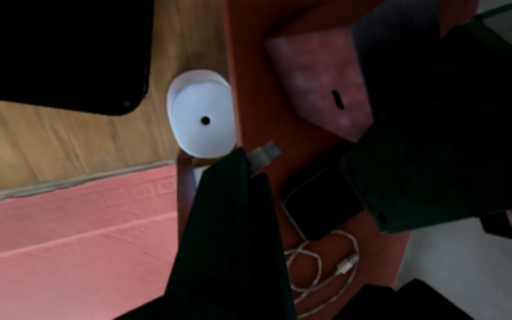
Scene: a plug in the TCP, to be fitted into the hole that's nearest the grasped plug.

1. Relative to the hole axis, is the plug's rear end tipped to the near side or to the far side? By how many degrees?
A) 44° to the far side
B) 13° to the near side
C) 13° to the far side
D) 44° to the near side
C
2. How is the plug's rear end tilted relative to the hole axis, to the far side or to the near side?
far side
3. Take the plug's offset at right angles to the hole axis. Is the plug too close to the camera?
Yes.
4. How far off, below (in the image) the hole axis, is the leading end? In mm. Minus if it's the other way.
1.8
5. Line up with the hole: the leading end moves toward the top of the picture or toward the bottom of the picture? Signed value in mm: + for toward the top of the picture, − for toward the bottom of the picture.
1.8
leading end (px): (277, 146)
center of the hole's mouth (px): (337, 99)
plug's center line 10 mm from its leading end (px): (260, 157)
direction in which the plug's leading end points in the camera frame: [0.80, -0.56, -0.19]
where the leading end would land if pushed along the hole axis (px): (343, 100)
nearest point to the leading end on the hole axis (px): (273, 143)
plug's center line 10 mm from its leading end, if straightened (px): (260, 157)
